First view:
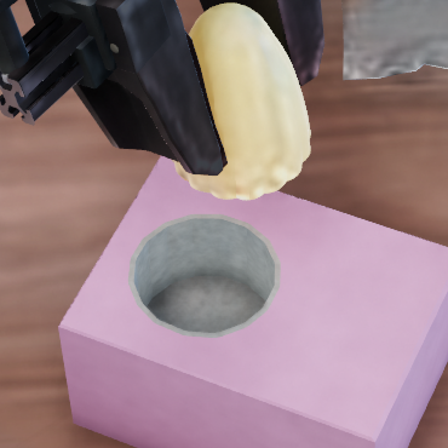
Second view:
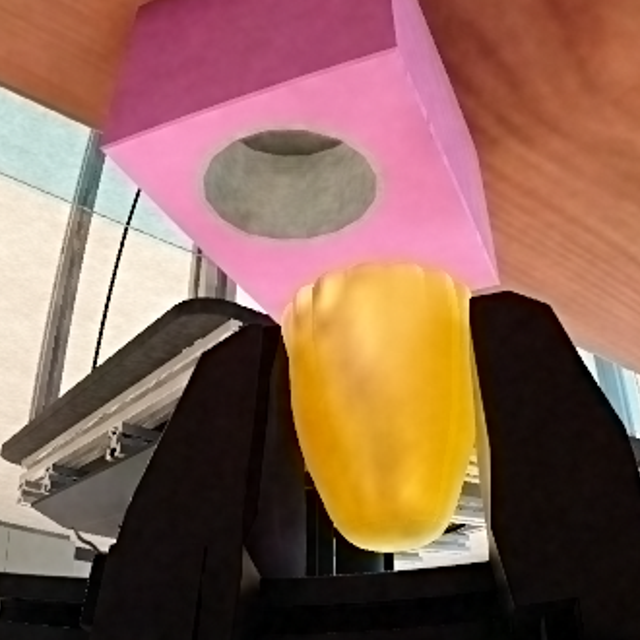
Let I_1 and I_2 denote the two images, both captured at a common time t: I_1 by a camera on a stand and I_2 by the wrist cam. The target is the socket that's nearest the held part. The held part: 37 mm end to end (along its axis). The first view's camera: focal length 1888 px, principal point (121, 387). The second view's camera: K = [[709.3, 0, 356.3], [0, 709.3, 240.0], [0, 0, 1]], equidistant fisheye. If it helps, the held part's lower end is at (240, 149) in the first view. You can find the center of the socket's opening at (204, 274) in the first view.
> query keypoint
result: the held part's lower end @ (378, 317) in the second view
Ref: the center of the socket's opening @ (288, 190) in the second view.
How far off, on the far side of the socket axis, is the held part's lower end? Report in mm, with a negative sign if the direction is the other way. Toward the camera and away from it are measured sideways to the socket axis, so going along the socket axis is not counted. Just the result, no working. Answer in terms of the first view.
12.3
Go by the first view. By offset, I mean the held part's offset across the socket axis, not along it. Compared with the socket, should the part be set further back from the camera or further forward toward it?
Further forward
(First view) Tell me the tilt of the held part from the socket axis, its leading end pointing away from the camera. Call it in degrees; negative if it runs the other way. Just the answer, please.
-4
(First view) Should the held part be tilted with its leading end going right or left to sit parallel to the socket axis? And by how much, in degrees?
Left, 3°
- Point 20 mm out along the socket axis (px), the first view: (201, 219)
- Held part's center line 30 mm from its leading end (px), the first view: (230, 46)
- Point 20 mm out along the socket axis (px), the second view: (286, 283)
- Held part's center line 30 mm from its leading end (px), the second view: (390, 499)
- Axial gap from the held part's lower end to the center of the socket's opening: 28.5 mm
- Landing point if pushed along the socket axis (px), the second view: (369, 177)
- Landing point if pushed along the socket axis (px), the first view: (241, 230)
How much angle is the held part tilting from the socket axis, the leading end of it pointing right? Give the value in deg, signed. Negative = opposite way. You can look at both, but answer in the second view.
0
